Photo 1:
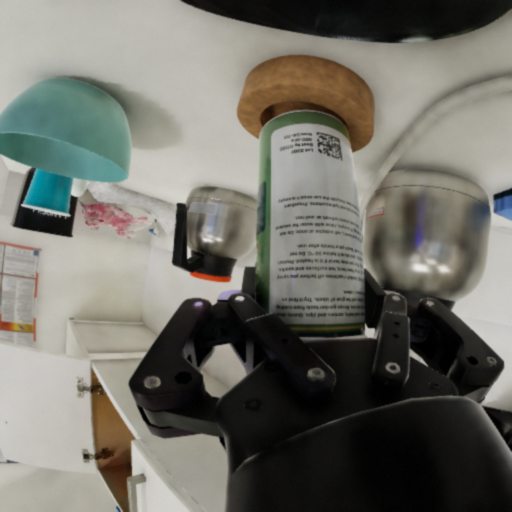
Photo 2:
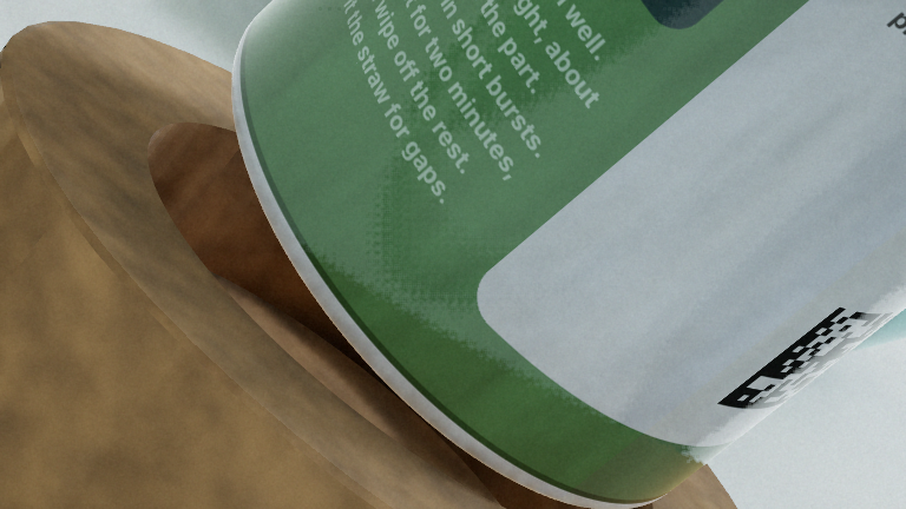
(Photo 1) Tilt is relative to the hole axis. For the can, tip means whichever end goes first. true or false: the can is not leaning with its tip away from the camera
false
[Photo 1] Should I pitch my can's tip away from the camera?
No.
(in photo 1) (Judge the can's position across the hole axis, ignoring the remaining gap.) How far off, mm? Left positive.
-1.1 mm
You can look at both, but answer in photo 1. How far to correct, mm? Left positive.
1.1 mm
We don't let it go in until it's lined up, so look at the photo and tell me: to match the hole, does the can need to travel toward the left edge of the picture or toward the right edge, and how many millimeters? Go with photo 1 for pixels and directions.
Toward the left edge, 1.1 mm
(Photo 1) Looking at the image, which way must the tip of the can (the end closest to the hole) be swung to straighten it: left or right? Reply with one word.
right
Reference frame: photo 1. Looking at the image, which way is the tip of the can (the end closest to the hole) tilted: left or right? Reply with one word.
left
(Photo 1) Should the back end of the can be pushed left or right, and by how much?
Left, 10°
